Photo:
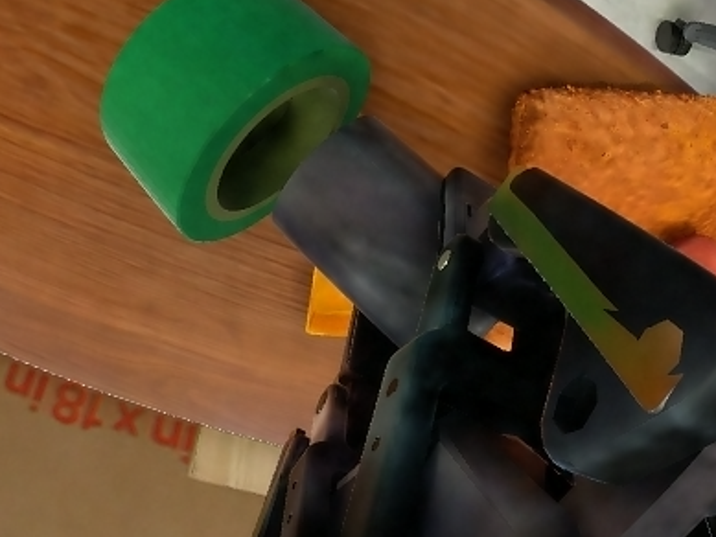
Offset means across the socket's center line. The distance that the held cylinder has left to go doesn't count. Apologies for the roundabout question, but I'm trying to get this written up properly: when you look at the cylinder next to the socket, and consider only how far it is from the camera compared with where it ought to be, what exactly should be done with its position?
Move it closer to the camera

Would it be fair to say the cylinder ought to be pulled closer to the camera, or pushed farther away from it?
pulled

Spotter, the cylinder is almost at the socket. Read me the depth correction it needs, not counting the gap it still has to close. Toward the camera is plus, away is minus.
+2.6 mm

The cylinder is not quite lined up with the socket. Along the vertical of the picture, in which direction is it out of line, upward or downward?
Upward

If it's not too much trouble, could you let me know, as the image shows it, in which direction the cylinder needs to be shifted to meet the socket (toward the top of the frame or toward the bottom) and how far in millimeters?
Toward the bottom of the frame, 4.9 mm
